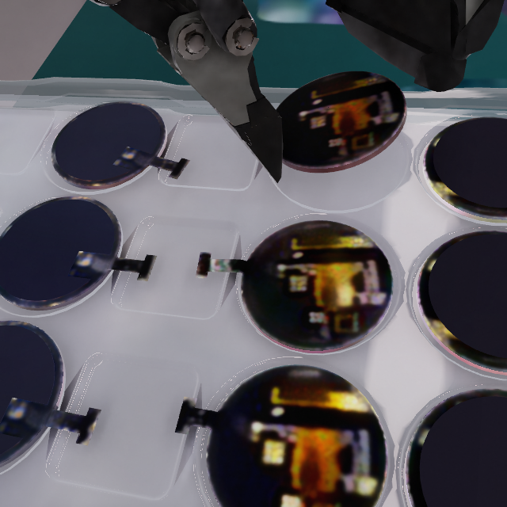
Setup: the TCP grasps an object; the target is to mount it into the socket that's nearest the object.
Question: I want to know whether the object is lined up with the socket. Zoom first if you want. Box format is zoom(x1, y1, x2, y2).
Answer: zoom(180, 10, 460, 290)
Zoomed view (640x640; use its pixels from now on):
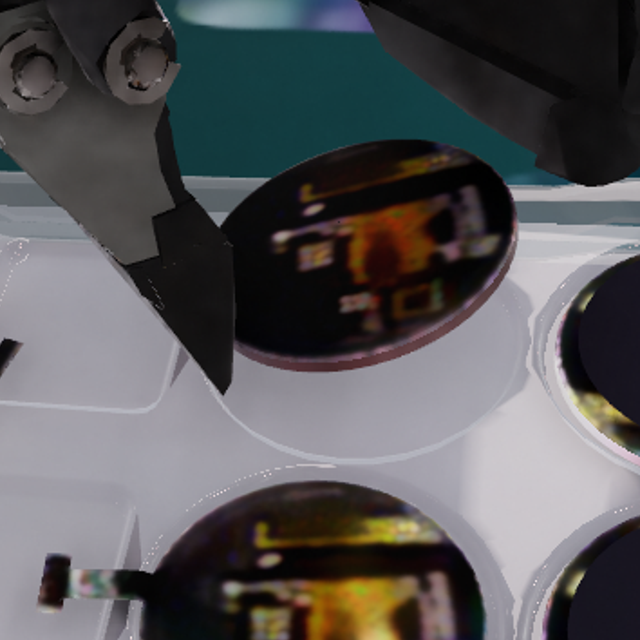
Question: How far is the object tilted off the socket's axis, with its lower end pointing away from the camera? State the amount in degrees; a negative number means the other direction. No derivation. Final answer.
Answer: -2
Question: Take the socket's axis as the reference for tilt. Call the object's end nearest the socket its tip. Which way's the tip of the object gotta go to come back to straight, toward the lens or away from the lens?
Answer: Away
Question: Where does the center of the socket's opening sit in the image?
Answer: [359, 332]
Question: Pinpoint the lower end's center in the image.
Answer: [356, 258]
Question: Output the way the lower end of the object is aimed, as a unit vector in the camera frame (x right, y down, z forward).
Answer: [0.32, 0.58, 0.75]
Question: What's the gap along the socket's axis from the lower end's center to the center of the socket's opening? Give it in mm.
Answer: 15 mm
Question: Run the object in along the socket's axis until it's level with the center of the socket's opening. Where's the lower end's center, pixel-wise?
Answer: [356, 331]
